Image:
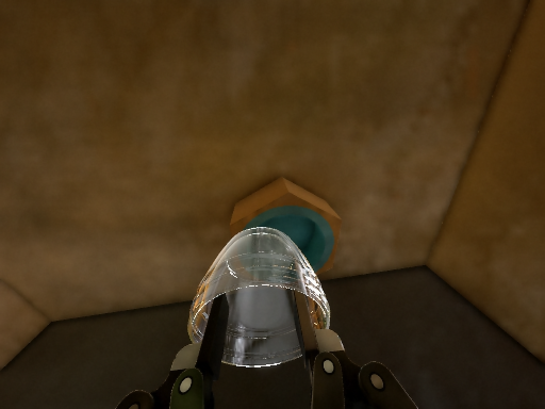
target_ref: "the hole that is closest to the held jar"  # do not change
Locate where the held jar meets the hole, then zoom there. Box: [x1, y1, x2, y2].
[100, 110, 360, 370]
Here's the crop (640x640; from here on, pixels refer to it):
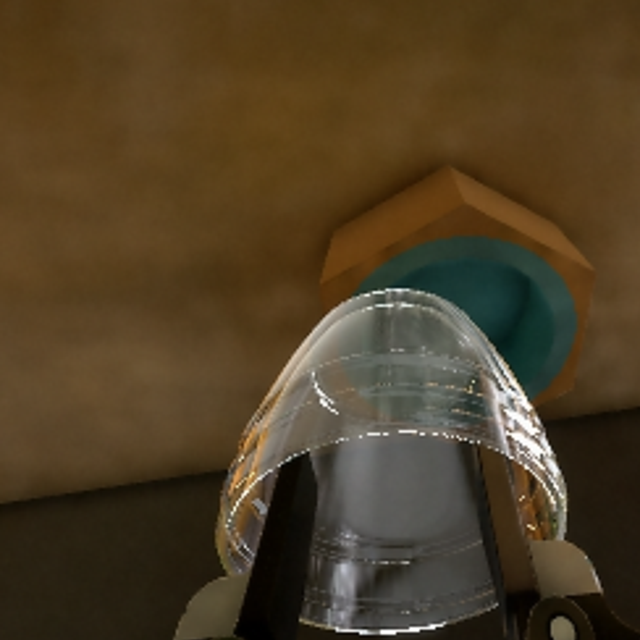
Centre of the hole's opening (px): (459, 343)
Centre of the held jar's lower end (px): (397, 358)
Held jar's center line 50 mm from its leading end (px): (395, 487)
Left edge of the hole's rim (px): (362, 357)
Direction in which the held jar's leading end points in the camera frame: [-0.05, -0.42, 0.90]
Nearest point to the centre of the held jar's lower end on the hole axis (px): (464, 364)
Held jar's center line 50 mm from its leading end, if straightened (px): (401, 487)
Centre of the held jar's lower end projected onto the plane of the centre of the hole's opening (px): (396, 337)

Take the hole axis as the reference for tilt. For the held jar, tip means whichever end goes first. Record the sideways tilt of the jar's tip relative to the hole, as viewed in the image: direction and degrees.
Right, 1.9°

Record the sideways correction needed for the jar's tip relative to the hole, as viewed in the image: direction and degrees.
Left, 1.9°

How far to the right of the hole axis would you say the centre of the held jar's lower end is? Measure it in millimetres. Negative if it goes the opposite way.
-25.2

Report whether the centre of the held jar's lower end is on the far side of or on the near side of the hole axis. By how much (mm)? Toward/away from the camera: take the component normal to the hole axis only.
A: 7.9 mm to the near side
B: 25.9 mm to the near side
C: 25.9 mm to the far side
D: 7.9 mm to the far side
A

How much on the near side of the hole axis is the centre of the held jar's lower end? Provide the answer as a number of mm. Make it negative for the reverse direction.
7.9
